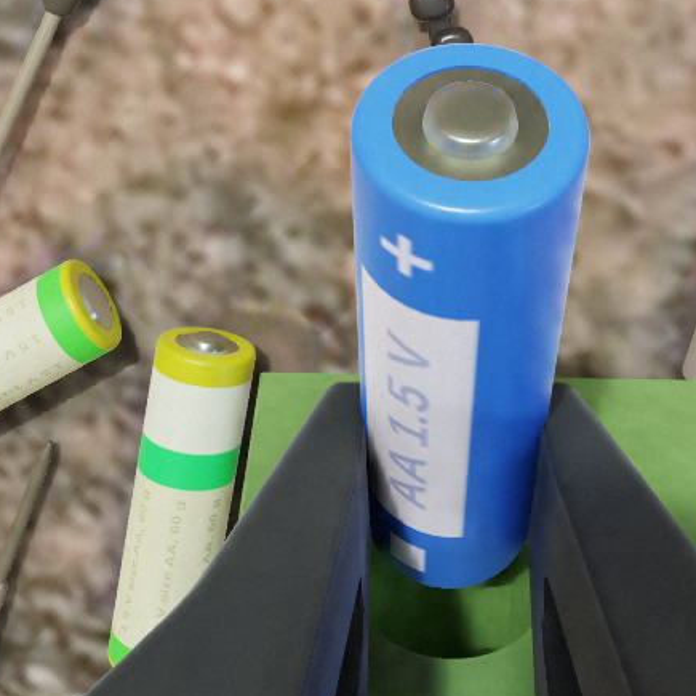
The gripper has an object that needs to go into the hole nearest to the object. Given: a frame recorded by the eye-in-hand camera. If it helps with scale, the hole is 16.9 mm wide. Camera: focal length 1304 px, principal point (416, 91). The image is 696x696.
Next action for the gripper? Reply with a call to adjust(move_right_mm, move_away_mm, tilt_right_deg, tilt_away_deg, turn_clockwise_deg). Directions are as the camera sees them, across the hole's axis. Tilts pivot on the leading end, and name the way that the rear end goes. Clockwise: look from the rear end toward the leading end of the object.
adjust(0.4, 0.1, 0, 21, 0)
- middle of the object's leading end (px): (448, 512)
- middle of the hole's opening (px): (448, 580)
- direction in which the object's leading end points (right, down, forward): [-0.01, 0.69, 0.72]
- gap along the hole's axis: 7.8 mm
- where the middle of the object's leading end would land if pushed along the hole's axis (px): (444, 581)
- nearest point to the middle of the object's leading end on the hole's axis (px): (452, 512)
